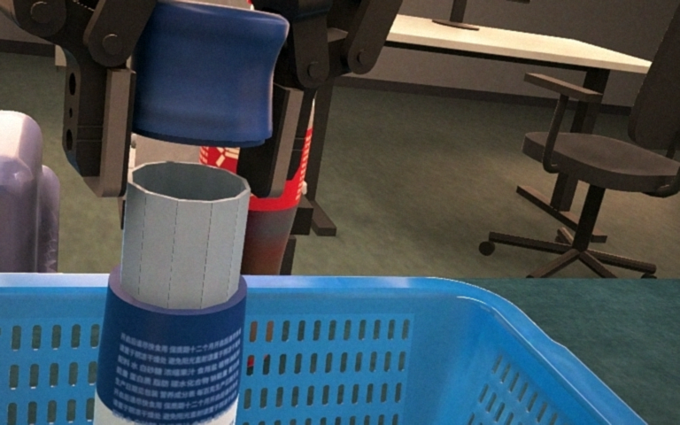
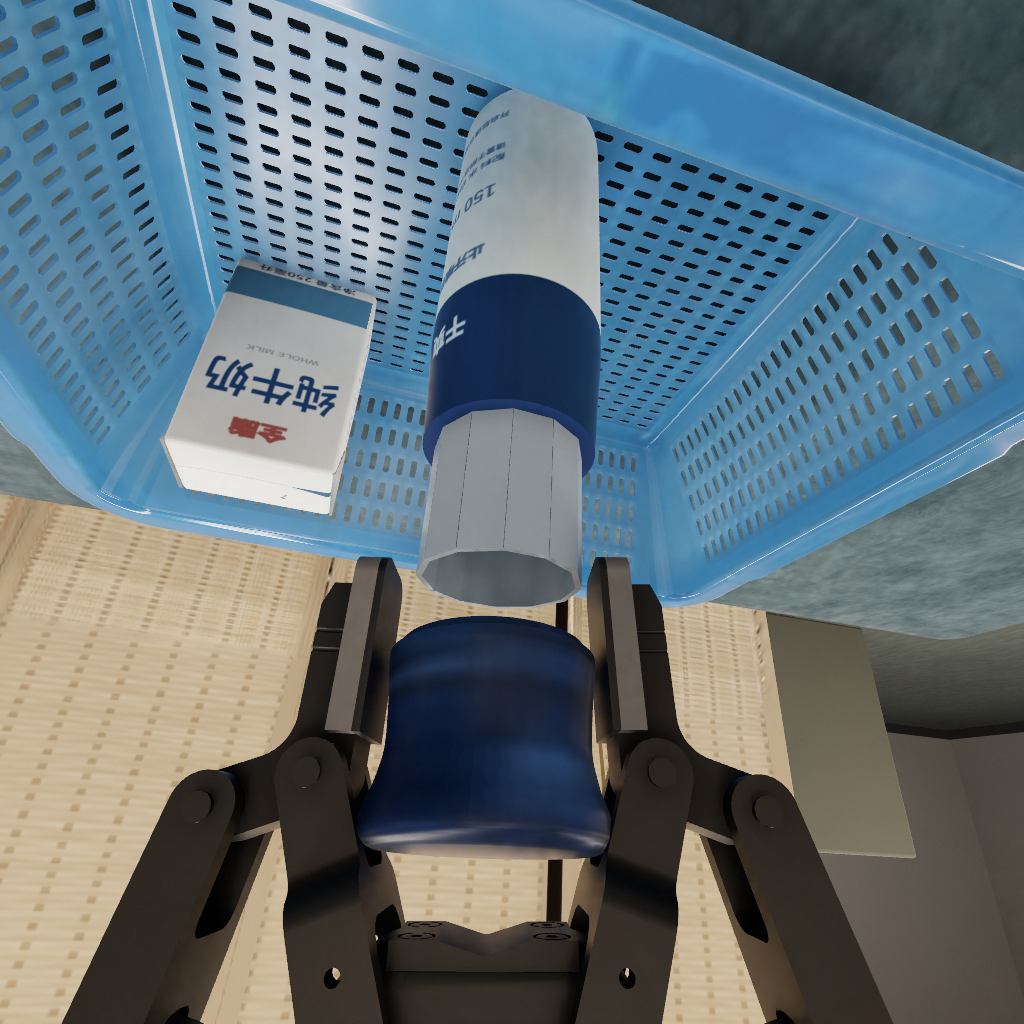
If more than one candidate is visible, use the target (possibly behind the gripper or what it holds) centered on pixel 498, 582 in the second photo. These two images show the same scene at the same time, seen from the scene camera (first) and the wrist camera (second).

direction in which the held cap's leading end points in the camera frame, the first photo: [-0.13, 0.96, 0.24]
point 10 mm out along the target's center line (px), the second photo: (495,623)
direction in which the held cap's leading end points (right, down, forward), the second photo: [0.03, -0.83, 0.56]
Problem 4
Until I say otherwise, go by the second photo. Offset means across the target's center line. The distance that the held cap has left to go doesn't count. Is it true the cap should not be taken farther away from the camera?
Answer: Yes
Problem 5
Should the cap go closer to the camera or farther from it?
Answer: Closer
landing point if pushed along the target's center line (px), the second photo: (498,586)
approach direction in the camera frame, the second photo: [0.06, -0.88, 0.47]
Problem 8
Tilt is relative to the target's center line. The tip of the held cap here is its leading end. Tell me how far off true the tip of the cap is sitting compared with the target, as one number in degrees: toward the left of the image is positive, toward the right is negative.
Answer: 2°
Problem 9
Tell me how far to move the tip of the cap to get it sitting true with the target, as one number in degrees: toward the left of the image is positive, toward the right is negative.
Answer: -2°
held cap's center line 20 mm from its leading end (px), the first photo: (203,68)
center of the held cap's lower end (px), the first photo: (197,134)
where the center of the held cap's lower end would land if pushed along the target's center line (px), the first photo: (192,183)
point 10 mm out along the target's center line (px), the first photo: (192,150)
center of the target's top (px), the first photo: (189,180)
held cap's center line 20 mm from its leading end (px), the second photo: (489,747)
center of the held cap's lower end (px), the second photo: (493,653)
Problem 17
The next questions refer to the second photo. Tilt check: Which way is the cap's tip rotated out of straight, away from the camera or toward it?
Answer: The tip is rotated 6° away from the camera.
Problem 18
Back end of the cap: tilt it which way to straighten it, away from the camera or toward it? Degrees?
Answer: Away from the camera, 6°
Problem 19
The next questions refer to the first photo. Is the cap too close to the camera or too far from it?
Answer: Too close
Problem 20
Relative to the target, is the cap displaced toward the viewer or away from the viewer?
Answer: Toward the viewer
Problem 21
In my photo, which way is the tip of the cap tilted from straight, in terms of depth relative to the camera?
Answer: Toward the camera
